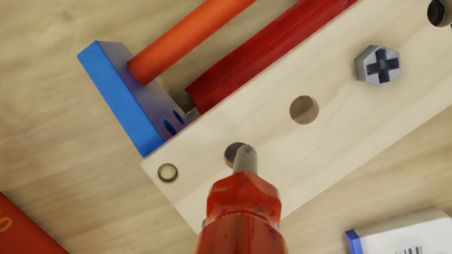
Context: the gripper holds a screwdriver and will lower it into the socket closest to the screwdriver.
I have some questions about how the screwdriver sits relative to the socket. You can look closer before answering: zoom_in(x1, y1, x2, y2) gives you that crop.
zoom_in(180, 80, 280, 180)
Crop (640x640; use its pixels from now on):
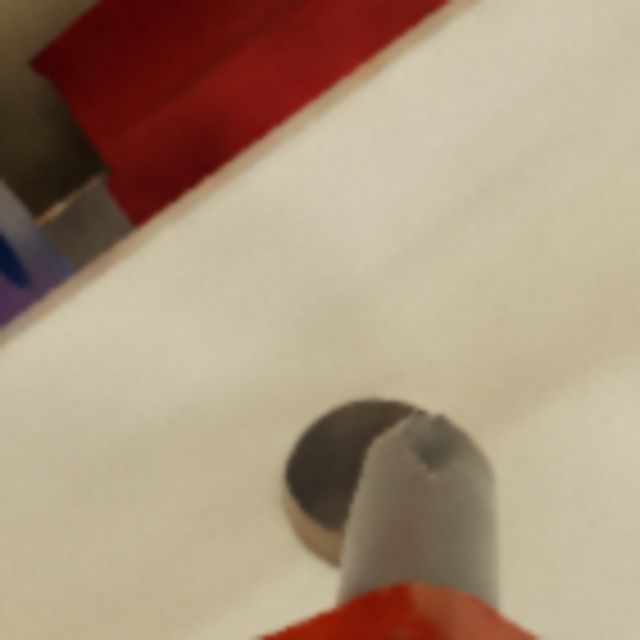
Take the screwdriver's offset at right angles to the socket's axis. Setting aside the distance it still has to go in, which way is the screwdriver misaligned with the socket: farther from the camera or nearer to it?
Nearer
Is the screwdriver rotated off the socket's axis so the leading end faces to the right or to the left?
Right
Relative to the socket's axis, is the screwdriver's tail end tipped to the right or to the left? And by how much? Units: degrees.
Left, 7.2°
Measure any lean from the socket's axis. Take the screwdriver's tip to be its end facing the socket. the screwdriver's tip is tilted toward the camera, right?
yes
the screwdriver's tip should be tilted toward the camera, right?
no
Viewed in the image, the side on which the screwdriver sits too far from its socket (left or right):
Right
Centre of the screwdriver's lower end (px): x=428, y=435
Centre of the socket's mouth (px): x=376, y=488
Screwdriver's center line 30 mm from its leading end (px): x=418, y=607
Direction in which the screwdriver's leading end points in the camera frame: [0.08, -0.30, 0.95]
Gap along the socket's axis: 8.9 mm
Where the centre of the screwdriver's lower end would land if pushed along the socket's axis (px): x=418, y=404
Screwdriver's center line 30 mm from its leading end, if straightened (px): x=470, y=567
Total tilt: 8.0°
